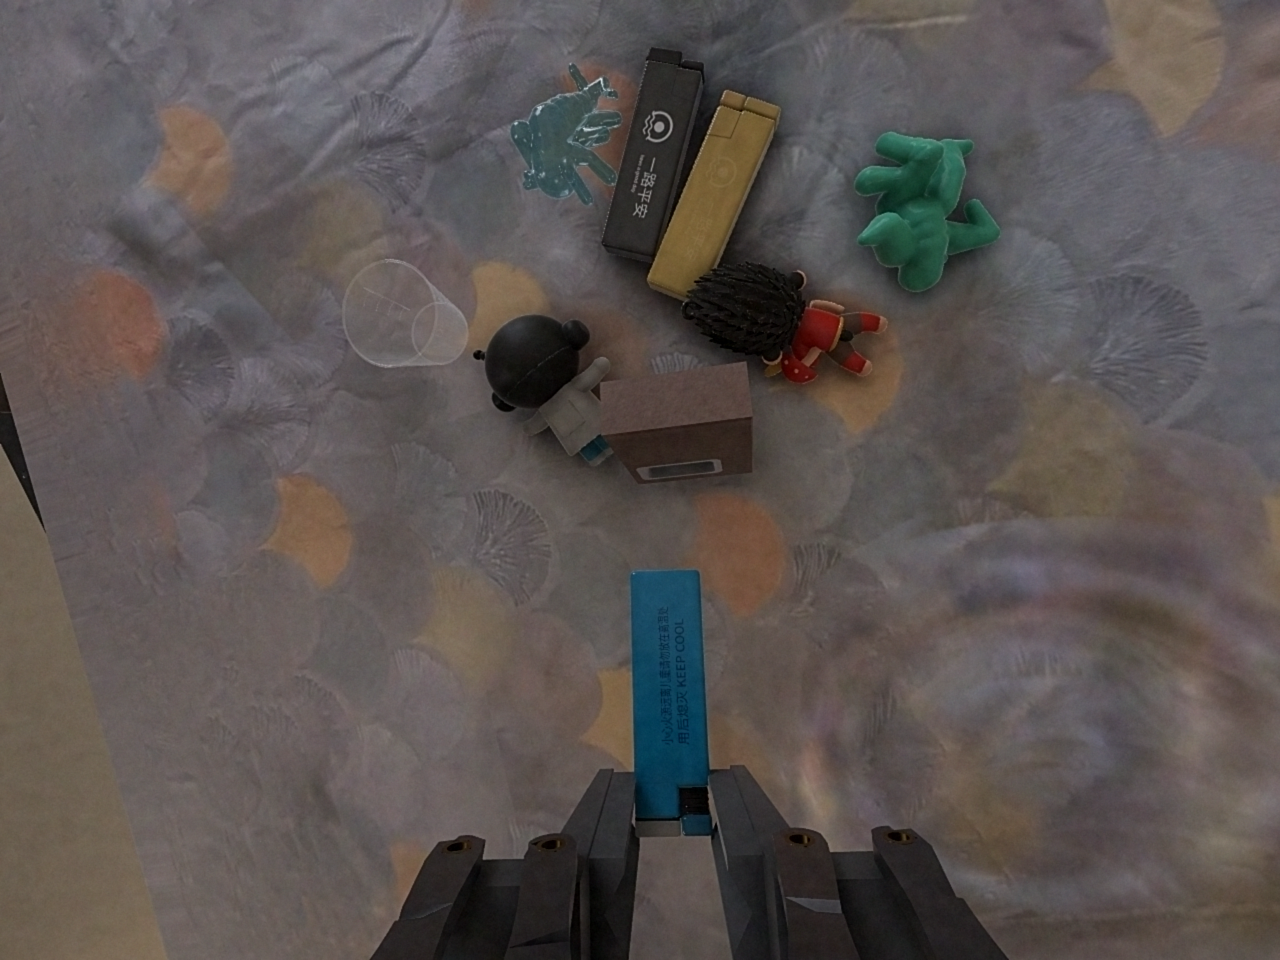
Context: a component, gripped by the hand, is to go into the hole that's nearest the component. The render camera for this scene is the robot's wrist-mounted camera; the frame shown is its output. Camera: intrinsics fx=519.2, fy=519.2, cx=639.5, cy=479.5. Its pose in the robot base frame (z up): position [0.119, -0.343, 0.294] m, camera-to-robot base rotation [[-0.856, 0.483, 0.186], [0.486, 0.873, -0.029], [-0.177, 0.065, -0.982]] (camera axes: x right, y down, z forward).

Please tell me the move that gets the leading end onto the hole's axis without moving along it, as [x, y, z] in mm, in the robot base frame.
[-6.8, 3.2, -0.8]
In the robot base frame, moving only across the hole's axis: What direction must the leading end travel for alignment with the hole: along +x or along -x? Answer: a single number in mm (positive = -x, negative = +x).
7
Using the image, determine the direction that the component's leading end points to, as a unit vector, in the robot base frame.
[-0.41, -0.87, -0.27]
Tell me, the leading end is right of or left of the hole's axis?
left
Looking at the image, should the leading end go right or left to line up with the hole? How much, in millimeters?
8 mm right
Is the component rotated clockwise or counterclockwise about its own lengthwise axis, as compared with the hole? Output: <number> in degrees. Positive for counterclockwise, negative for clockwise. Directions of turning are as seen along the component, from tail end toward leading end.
-9
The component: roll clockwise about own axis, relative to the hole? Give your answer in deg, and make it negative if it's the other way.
9
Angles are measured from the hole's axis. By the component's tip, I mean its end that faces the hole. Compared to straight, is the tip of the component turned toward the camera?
Yes
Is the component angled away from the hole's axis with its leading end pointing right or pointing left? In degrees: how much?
1 degree right
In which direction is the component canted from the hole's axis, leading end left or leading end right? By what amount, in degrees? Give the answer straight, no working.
1 degree right
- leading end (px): x=664, y=570
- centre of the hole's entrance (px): x=679, y=470
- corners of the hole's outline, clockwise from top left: x=642, y=468, x=712, y=460, x=715, y=471, x=649, y=478
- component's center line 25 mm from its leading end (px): x=667, y=647
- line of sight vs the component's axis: 88 degrees
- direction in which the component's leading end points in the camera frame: [-0.03, -0.98, 0.21]
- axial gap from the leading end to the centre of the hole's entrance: 36 mm
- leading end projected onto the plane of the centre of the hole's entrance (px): x=659, y=471
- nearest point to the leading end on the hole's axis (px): x=686, y=569
